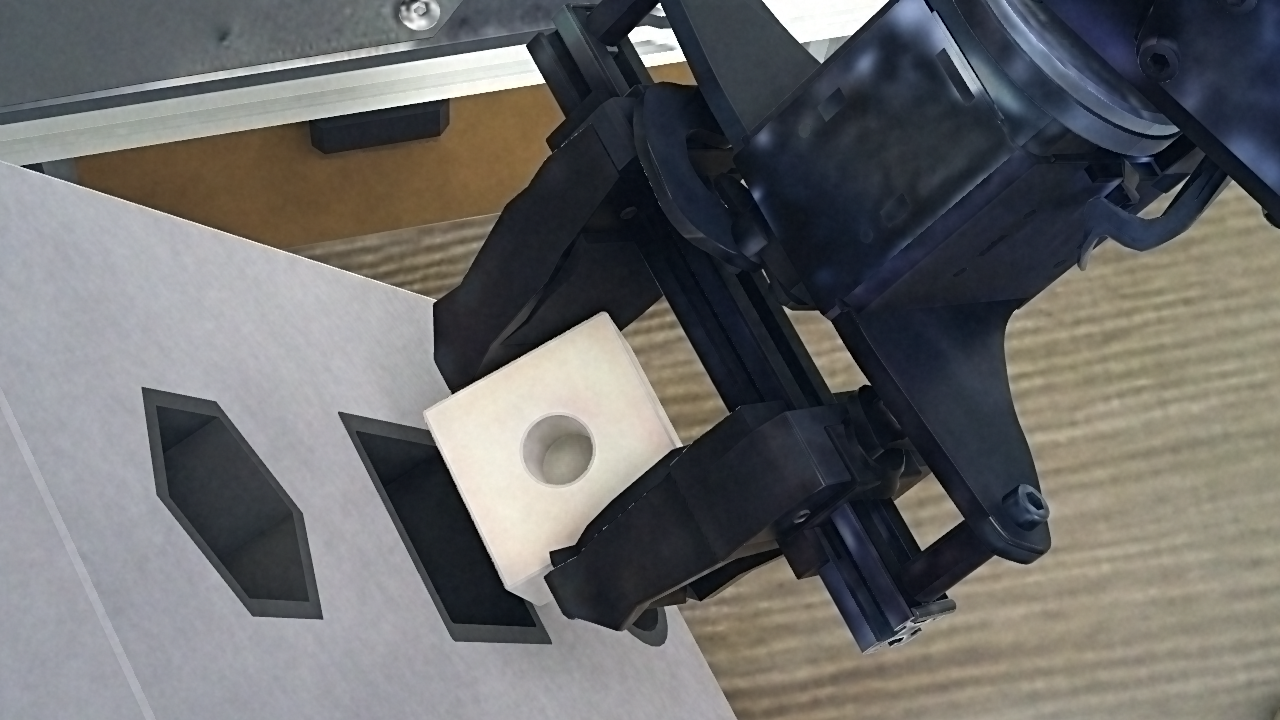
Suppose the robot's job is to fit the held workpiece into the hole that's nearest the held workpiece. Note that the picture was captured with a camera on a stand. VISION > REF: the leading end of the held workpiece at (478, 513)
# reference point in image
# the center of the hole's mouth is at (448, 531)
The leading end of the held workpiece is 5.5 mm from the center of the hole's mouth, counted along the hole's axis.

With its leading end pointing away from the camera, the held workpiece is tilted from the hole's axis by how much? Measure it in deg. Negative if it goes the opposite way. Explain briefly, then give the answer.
If it were straight, the held workpiece would be seen about 72° from end-on
It's seen about 84° from end-on
Its tail end leans 84 - 72 = 12° away from the camera, so its leading end points toward the camera
Final answer: -12
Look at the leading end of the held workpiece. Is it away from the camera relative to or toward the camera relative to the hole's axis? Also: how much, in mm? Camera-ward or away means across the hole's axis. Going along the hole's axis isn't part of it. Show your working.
Leading end at (478, 513), hole at (448, 531)
Gap along the axis ≈ 5.5 mm
Pushed straight in, it lands at (448, 532)
Its miss has a component of 0.6 px toward the camera
Scale that way ≈ 2.28 px/mm
Offset = 0.6 / 2.28 = 0.3 mm
Final answer: 0.3 mm toward
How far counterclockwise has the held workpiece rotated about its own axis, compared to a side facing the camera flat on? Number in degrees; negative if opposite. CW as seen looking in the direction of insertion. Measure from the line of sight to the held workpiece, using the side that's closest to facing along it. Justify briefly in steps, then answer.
Across its leading end, its midline runs from (435, 428) to (522, 600)
Square to the camera, that would run from (432, 426) to (525, 600)
So it's rolled about 11° clockwise
Final answer: -11
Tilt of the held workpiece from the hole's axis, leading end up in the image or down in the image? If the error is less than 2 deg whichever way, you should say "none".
up
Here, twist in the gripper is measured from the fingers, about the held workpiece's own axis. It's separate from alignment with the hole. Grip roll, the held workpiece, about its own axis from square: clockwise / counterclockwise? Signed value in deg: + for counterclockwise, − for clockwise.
6
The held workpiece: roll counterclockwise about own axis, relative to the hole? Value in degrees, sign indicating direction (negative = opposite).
4
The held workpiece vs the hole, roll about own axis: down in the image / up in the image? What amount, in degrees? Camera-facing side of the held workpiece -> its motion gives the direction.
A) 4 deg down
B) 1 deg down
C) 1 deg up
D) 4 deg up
A
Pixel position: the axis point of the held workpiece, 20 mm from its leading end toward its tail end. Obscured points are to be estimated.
(600, 448)
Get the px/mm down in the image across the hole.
6.9
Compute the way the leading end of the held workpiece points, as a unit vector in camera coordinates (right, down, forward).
[-0.88, 0.47, 0.02]
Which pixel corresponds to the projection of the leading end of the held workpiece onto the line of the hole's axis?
(478, 512)
